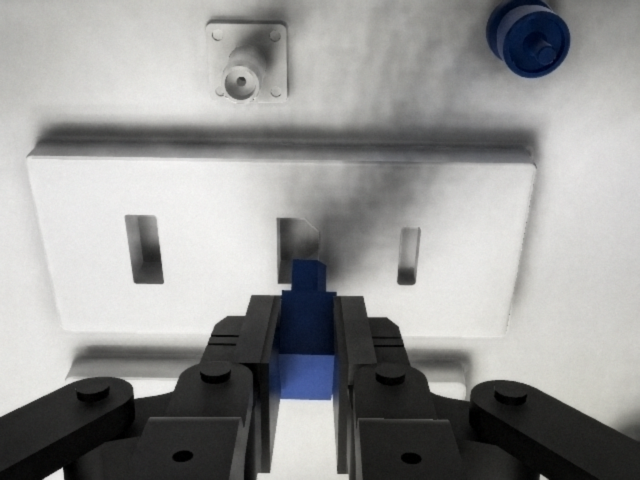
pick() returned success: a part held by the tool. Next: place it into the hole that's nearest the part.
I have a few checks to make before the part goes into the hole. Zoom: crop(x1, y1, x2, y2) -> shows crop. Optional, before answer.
crop(190, 170, 450, 430)
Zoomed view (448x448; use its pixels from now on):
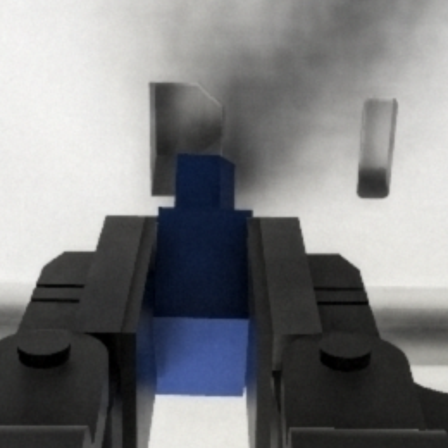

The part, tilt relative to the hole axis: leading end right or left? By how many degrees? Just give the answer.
1° left

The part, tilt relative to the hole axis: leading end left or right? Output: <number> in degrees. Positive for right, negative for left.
-1

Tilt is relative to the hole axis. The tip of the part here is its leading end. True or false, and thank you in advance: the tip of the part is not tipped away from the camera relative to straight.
True

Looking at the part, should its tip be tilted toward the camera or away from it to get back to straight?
away

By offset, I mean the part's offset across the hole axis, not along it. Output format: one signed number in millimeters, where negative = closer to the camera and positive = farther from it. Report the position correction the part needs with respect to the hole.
-5.2

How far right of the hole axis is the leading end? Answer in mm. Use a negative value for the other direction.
2.9
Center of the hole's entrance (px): (186, 141)
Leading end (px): (203, 190)
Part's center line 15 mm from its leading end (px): (202, 282)
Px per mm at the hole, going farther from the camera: 6.1
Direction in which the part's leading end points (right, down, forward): [0.01, -0.78, 0.63]
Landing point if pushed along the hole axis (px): (204, 173)
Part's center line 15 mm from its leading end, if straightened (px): (201, 253)
